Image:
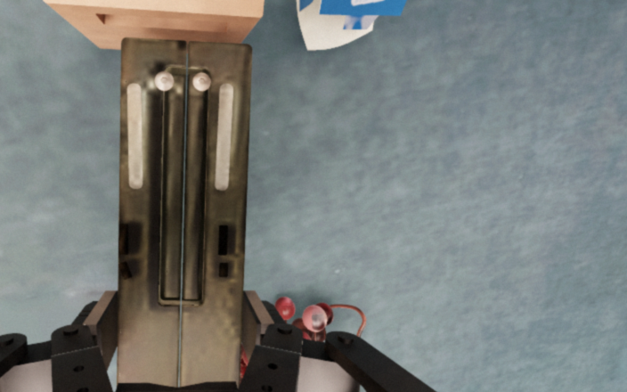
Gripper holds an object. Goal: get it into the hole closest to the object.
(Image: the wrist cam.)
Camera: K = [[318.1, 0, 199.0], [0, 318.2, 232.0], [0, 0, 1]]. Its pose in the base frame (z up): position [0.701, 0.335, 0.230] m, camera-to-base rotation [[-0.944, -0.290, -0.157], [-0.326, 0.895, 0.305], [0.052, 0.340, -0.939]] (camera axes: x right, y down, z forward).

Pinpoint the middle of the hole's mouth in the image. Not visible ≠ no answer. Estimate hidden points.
(165, 23)
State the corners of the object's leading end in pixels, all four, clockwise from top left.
(120, 35), (253, 43), (246, 60), (127, 54)
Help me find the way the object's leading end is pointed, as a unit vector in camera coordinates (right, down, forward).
[0.03, -1.00, -0.06]
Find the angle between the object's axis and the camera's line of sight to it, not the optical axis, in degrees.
63.6
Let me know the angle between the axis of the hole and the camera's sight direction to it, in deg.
76.8
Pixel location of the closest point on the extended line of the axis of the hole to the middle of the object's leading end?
(164, 48)
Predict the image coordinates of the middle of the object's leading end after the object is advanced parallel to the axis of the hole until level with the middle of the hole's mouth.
(188, 23)
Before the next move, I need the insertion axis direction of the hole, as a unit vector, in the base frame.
[0.28, -0.96, 0.00]
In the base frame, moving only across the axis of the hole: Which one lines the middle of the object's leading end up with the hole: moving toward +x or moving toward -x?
+x
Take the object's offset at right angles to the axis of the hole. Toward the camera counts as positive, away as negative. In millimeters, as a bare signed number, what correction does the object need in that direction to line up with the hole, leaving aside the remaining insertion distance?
-2.8
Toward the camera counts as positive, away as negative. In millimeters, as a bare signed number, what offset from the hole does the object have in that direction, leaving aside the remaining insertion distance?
2.8
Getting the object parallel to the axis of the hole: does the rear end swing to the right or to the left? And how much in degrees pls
0.3 degrees right
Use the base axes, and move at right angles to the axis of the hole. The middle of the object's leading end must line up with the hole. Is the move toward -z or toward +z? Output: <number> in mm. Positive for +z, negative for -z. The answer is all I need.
-2.6
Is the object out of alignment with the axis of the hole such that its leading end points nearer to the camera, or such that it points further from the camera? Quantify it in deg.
16.2 degrees further
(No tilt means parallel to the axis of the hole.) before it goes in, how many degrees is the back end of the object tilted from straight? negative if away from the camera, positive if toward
+16.2°
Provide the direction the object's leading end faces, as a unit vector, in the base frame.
[0.27, -0.92, -0.28]
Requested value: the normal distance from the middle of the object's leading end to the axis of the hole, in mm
10.4
